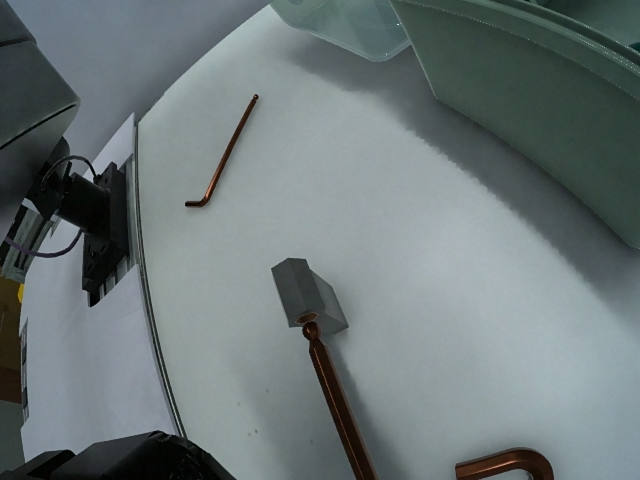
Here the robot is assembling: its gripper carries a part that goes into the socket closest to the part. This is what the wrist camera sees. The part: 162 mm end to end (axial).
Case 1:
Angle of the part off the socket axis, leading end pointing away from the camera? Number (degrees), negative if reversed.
-1

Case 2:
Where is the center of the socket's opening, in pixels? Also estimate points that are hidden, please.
(306, 318)

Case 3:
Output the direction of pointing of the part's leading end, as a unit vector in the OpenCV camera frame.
[-0.32, -0.78, 0.53]

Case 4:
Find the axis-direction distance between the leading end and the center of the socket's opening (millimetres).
2.6 mm

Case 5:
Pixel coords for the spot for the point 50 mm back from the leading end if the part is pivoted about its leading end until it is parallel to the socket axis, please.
(349, 427)
